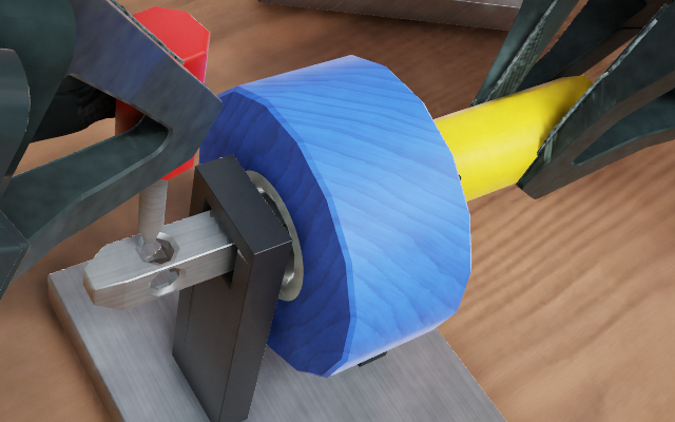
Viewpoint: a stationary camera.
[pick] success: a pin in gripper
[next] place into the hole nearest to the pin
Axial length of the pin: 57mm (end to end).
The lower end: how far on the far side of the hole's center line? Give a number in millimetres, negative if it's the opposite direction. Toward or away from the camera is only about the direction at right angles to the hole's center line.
-1.7

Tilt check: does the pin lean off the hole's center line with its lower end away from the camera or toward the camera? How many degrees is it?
toward, 0.6°
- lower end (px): (148, 240)
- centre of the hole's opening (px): (157, 248)
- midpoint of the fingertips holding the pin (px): (173, 101)
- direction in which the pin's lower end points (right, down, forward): [-0.19, 0.65, 0.74]
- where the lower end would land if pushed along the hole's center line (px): (147, 253)
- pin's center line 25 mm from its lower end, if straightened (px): (154, 161)
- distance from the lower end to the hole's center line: 2.7 mm
